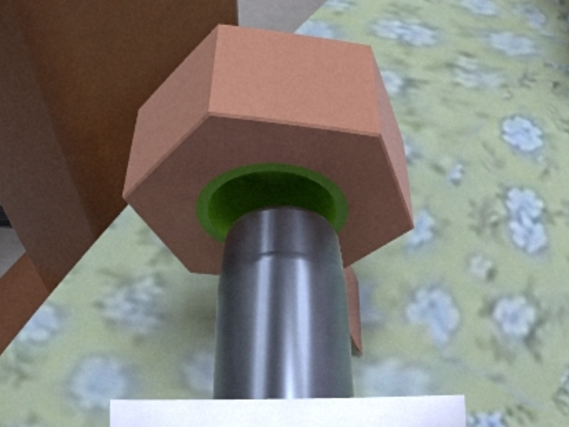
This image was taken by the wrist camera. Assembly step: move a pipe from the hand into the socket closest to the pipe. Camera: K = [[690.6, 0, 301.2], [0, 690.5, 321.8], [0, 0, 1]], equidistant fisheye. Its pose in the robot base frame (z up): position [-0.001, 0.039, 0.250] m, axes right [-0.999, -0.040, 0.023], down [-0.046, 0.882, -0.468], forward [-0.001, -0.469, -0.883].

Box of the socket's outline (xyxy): [207, 171, 336, 249]

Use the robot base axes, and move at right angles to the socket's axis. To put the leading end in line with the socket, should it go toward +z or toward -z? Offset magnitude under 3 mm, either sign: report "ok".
-z

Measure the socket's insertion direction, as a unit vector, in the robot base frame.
[0.05, -1.00, 0.00]
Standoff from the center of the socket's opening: 0.0131 m
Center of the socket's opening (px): x=272, y=213

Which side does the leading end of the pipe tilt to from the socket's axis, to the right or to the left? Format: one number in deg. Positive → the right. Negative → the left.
-1
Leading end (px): x=281, y=239
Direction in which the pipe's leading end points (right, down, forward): [-0.02, -0.87, 0.50]
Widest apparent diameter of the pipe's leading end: 112 px
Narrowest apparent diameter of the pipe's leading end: 67 px

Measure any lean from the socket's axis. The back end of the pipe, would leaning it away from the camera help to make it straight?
Yes

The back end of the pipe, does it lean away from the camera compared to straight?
No
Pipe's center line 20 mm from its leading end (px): x=282, y=303
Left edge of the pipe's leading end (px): x=225, y=239

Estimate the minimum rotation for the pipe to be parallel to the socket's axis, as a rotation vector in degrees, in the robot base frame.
[-2, 0, -1]

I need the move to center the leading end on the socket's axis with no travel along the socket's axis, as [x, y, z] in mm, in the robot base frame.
[2.8, 0.1, -6.0]

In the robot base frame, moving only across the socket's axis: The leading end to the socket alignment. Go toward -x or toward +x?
+x

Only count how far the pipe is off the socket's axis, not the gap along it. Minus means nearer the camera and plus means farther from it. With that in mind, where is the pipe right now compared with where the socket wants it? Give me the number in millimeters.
-6.0 mm
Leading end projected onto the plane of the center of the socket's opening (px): x=281, y=199
